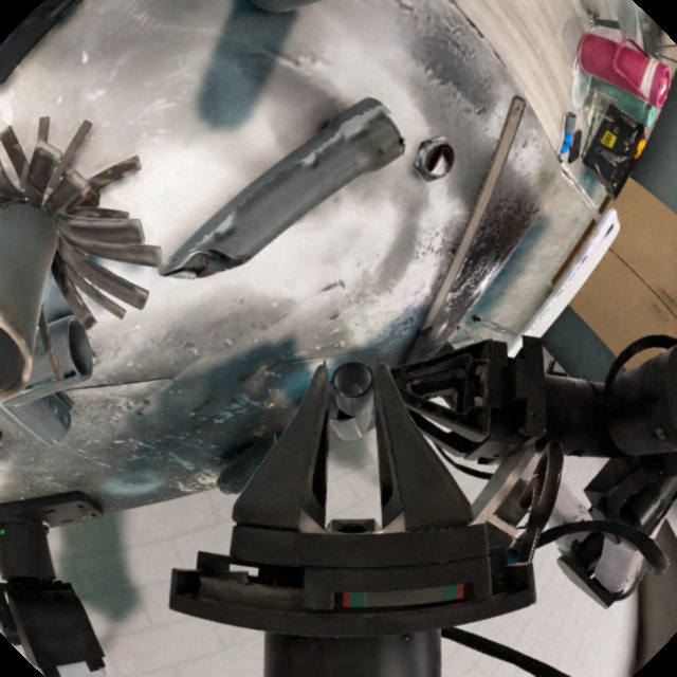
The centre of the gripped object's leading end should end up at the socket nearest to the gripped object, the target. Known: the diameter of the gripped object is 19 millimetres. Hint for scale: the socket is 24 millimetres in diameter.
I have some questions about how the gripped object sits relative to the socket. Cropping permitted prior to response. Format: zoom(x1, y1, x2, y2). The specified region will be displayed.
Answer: zoom(300, 340, 420, 460)
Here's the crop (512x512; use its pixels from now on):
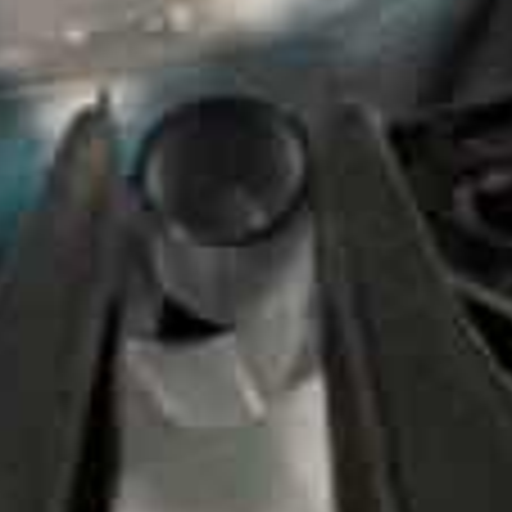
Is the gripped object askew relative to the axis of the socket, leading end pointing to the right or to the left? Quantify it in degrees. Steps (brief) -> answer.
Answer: Leading end at (234, 252)
20 mm back along its center line: (225, 181)
If it were straight, that would be at (213, 190)
The difference has a component of 13.9 px to the right
At about 9.3 px/mm, that's 13.9 / 9.3 = 1.5 mm
Its tail end leans asin(1.5 / 20) = 4° that way, so its leading end points to the left
Answer: Left, 4°
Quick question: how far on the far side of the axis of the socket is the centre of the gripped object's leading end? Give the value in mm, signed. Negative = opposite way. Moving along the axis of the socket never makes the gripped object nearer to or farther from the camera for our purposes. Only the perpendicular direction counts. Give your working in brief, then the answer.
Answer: Leading end at (234, 252), socket at (179, 251)
Gap along the axis ≈ 12.7 mm
Pushed straight in, it lands at (244, 284)
Its miss has a component of 52.9 px nearer to the camera
Scale that way ≈ 7.07 px/mm
Offset = 52.9 / 7.07 = 7.5 mm
Answer: -7.5
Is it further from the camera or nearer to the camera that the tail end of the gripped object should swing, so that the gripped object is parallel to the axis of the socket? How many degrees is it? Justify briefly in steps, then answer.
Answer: Leading end at (234, 252)
20 mm back along its center line: (225, 181)
If it were straight, that would be at (213, 190)
The difference has a component of 4.0 px further from the camera
At about 8.44 px/mm, that's 4.0 / 8.44 = 0.5 mm
Its tail end leans asin(0.5 / 20) = 1° that way, so its leading end points nearer to the camera
Answer: Nearer, 1°
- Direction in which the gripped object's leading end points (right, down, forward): [0.09, 0.55, 0.83]
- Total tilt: 5°
